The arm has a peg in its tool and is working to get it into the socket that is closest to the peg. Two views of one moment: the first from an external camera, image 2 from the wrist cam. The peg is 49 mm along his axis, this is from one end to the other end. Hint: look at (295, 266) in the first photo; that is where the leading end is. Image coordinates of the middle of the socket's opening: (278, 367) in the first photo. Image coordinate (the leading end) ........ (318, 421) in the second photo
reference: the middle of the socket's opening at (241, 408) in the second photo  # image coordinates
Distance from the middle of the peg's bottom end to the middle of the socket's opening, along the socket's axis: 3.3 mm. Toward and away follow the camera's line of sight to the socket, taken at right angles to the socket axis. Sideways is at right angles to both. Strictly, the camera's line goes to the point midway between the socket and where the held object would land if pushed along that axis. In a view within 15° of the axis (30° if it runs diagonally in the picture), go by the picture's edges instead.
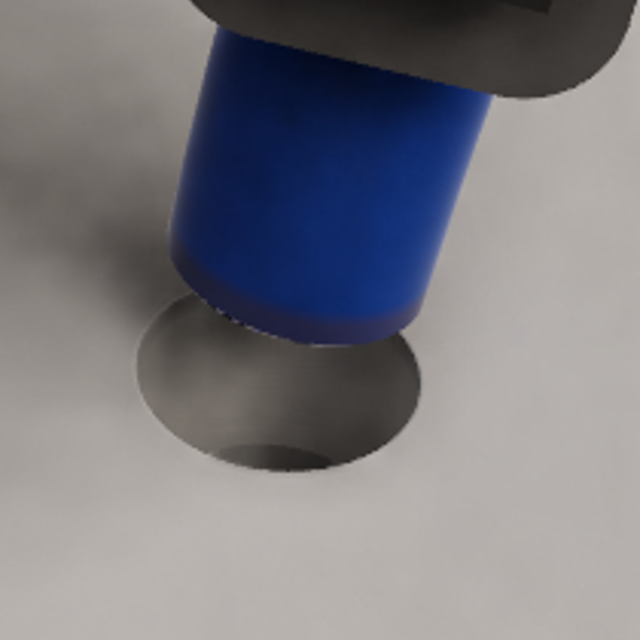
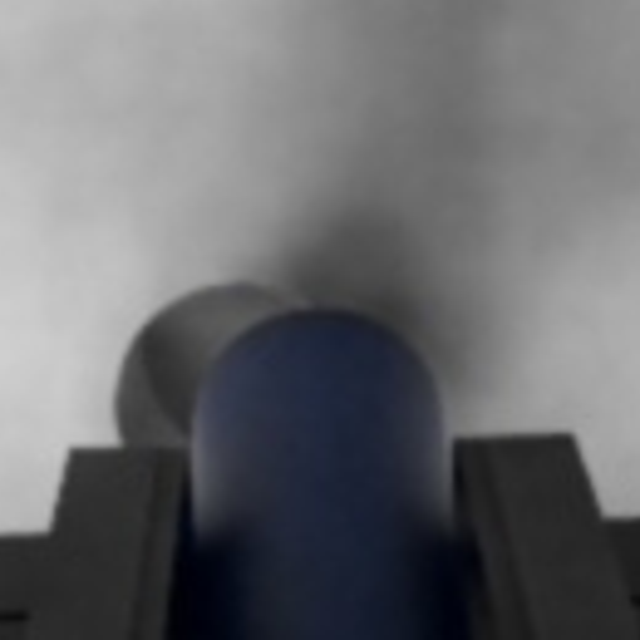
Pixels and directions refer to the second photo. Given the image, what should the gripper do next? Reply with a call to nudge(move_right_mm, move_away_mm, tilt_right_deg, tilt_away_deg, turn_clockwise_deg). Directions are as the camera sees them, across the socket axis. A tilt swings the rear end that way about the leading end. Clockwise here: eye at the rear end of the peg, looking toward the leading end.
nudge(-5.1, 1.6, -6, -7, 0)
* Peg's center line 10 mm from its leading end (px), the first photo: (336, 120)
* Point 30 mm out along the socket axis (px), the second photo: (192, 576)
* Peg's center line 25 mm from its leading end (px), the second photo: (327, 620)
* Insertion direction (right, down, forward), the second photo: [0.11, -0.07, 0.99]
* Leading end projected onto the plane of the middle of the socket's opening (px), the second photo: (321, 405)
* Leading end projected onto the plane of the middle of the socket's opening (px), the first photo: (291, 311)
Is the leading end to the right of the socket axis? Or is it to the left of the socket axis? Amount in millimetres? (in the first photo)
Right, 0.5 mm
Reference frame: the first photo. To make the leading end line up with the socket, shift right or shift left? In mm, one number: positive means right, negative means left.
-0.5
